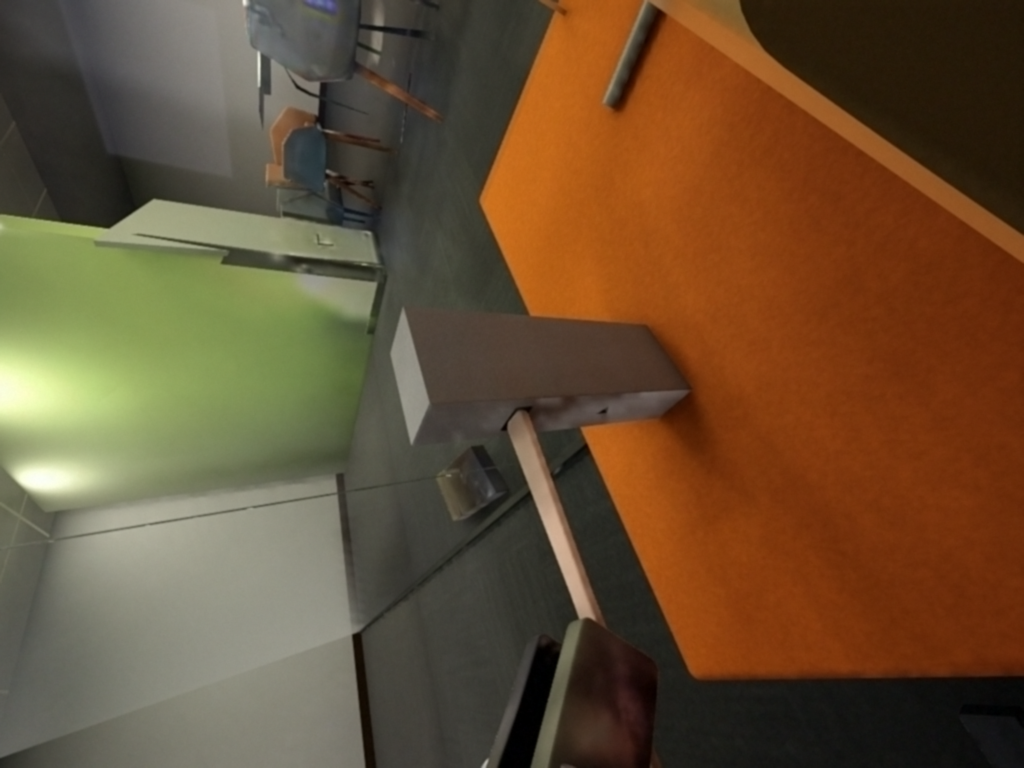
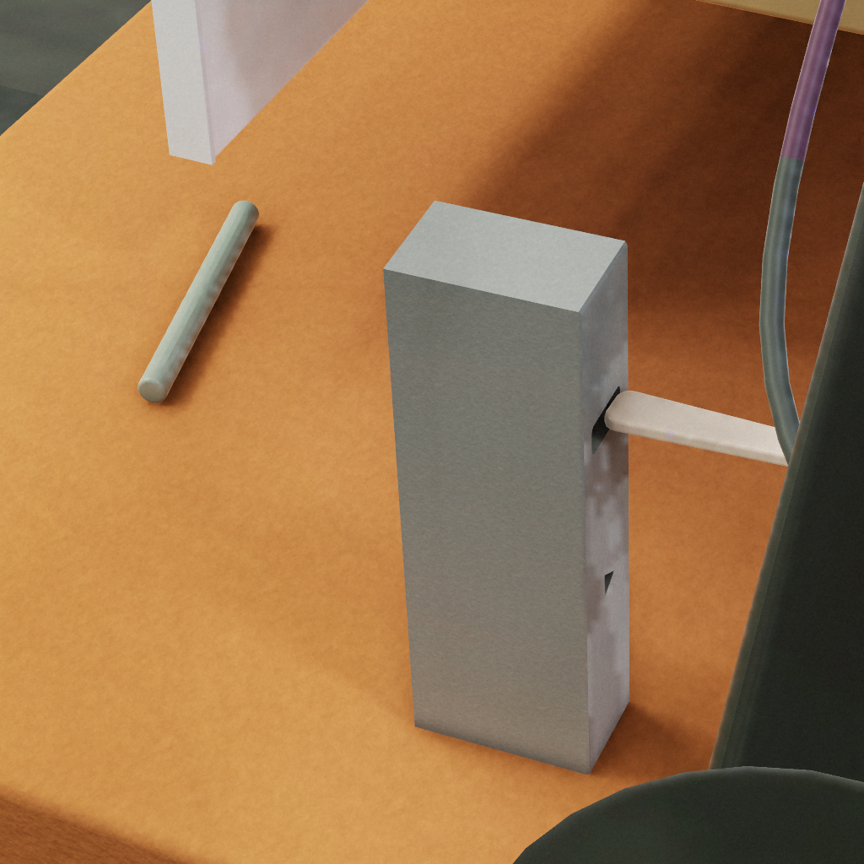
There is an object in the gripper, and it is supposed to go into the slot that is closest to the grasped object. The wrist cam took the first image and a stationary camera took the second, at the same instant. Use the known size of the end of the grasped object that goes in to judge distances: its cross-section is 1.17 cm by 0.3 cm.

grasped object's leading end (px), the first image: (515, 416)
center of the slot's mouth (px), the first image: (516, 418)
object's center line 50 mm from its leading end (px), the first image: (568, 558)
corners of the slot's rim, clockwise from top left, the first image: (516, 407), (533, 406), (515, 429), (499, 431)
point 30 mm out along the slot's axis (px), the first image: (546, 495)
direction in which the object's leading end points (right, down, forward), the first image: [-0.31, -0.80, 0.51]
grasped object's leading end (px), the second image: (610, 407)
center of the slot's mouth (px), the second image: (606, 420)
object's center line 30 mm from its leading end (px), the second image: (748, 439)
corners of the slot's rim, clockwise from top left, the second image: (620, 383), (620, 411), (591, 457), (591, 429)
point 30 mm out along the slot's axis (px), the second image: (744, 452)
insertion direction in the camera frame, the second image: [-0.91, -0.22, 0.34]
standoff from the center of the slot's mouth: 0.1 mm
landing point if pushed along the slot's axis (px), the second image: (610, 407)
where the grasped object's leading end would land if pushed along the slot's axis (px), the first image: (515, 415)
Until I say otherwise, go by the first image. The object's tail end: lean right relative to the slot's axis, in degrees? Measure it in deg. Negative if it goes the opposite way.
-1.4
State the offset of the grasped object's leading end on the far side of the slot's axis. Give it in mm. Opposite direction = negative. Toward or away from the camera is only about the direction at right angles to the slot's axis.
-2.8
